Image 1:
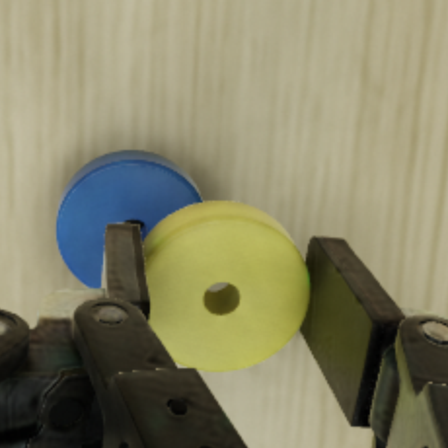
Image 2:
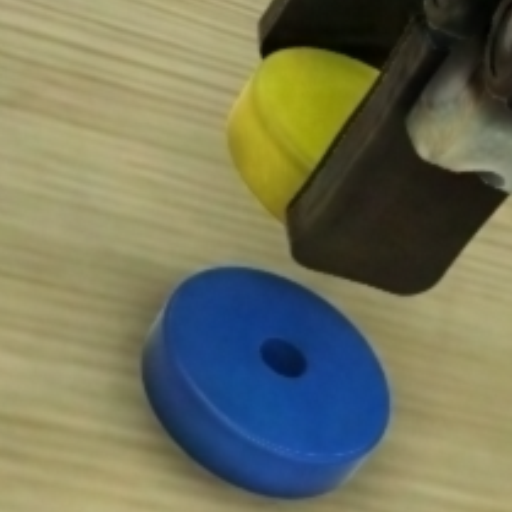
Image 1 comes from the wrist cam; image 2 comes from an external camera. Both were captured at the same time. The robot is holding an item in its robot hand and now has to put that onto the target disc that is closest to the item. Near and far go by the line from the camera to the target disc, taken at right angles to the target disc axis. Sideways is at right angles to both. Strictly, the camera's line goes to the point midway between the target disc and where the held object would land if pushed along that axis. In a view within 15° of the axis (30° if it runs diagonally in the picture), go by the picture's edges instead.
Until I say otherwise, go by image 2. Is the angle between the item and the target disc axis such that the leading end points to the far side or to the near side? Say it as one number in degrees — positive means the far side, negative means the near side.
-1.4

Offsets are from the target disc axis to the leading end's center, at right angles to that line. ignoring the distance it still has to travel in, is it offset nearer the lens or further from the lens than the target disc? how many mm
further from the lens, 15.2 mm

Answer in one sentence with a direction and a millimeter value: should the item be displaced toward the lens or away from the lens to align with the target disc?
It should be displaced 15.2 mm toward the lens.
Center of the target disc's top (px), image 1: (132, 233)
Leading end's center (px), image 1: (214, 276)
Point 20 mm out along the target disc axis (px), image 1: (137, 269)
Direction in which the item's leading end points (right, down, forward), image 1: [0.01, -0.34, 0.94]
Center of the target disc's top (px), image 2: (282, 356)
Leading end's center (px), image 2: (336, 183)
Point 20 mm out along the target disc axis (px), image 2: (348, 263)
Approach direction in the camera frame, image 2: [-0.44, 0.64, 0.63]
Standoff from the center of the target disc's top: 20.0 mm
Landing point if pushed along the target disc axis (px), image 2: (274, 276)
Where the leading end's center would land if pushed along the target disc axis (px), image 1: (202, 239)

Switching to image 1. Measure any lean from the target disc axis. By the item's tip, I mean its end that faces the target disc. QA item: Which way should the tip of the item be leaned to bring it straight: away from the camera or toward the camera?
The tip should be leaned 1.5° away from the camera.

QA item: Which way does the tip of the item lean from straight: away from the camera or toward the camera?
The tip leans 1.5° toward the camera.
